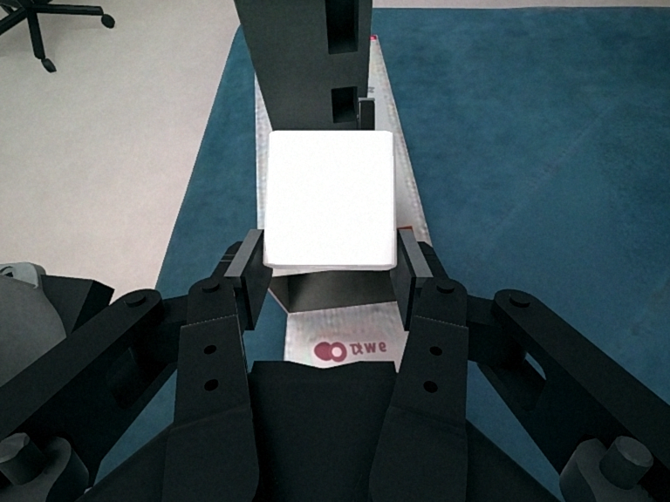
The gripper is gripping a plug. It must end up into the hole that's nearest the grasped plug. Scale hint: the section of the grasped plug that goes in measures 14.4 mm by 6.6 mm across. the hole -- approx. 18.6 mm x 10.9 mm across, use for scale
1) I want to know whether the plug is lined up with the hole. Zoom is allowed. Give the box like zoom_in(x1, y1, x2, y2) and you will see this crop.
zoom_in(250, 0, 450, 200)
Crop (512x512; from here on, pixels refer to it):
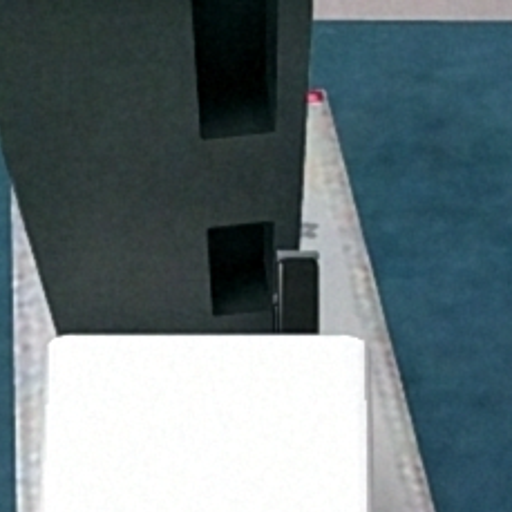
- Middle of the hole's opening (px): (241, 271)
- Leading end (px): (295, 274)
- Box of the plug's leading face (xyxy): [273, 248, 319, 297]
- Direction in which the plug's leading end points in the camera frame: [0.01, -0.99, 0.12]
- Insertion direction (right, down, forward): [-0.10, -0.91, 0.40]
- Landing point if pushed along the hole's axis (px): (292, 259)
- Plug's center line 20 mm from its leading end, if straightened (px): (312, 367)

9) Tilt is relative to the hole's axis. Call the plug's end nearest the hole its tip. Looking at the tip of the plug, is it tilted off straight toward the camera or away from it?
Toward

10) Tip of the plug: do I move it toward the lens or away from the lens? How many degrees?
Away from the lens, 16°

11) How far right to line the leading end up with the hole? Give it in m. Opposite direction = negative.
-0.0087

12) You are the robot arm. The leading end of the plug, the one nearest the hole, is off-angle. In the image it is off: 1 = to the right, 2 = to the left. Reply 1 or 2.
1

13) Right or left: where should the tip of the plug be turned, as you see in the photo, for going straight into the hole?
left
